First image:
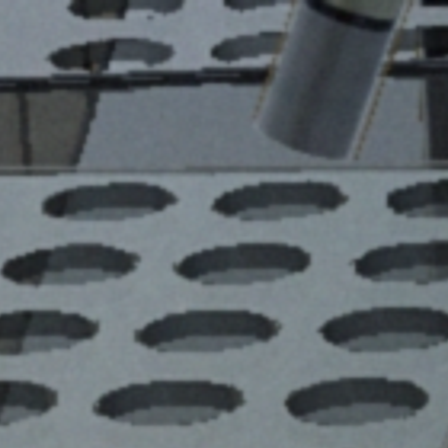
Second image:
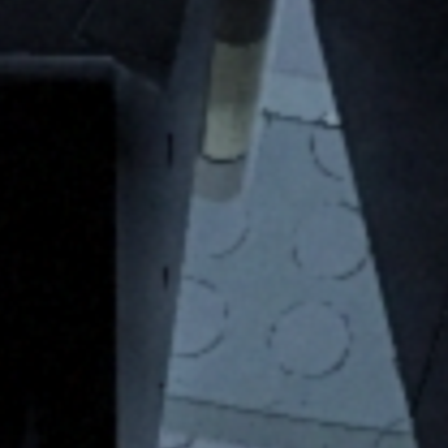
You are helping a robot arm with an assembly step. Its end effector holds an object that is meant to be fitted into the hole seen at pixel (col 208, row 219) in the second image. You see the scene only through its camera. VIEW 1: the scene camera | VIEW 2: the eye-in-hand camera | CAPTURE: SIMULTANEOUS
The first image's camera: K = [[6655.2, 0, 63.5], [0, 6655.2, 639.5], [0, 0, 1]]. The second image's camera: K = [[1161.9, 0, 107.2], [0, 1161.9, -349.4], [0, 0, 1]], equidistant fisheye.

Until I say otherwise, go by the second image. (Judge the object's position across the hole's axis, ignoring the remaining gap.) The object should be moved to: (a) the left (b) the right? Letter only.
a
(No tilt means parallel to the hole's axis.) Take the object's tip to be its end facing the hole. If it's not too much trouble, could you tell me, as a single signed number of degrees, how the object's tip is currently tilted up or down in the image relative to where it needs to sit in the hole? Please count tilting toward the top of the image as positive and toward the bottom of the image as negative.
-22°
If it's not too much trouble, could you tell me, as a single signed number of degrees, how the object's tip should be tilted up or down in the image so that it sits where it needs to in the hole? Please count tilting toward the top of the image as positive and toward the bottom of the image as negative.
+22°
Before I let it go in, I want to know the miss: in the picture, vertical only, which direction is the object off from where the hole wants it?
Up
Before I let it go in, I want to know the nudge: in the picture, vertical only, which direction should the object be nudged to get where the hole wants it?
Down
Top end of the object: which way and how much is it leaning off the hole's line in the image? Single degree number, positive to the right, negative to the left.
3°
